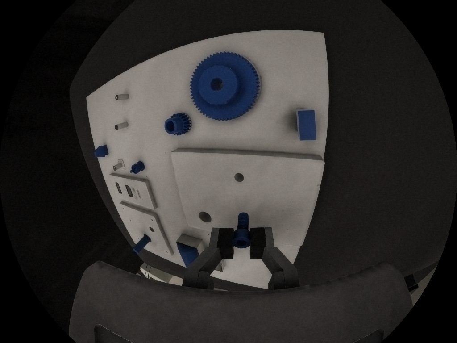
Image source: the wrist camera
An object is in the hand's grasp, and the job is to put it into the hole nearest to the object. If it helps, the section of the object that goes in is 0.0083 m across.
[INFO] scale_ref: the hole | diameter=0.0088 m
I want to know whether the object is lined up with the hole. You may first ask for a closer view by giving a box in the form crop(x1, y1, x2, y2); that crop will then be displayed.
crop(210, 160, 310, 260)
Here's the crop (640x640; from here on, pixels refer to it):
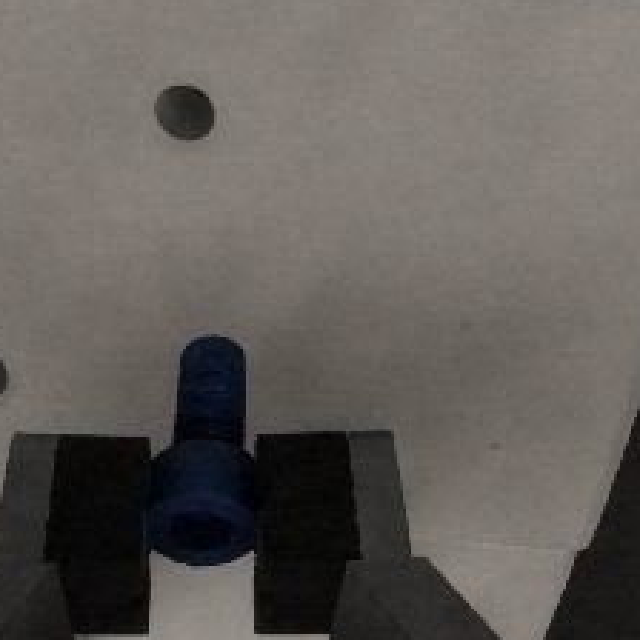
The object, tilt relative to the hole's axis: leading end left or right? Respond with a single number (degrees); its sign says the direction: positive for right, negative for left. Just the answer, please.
-11
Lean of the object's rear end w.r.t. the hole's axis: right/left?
right
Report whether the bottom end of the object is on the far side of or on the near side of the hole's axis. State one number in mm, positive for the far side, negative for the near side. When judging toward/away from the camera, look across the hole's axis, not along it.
+13
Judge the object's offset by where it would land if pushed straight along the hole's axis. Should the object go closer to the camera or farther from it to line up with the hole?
Closer
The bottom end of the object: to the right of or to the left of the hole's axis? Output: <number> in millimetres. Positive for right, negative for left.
+18
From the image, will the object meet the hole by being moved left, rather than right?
Yes
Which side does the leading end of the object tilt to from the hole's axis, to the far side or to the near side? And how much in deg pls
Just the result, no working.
4 deg to the far side
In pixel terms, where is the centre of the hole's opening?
(184, 113)
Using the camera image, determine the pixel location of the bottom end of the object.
(212, 356)
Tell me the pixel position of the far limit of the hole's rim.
(174, 137)
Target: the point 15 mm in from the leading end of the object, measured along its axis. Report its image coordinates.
(207, 441)
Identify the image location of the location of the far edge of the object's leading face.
(201, 378)
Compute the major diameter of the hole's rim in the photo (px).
61
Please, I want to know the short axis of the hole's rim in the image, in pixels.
52
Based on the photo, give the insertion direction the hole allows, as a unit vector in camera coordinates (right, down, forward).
[0.32, -0.41, 0.86]
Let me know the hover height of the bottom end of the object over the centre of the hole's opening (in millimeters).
30
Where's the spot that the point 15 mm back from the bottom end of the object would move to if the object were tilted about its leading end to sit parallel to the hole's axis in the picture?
(180, 437)
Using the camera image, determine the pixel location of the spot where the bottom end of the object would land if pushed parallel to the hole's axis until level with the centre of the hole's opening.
(261, 229)
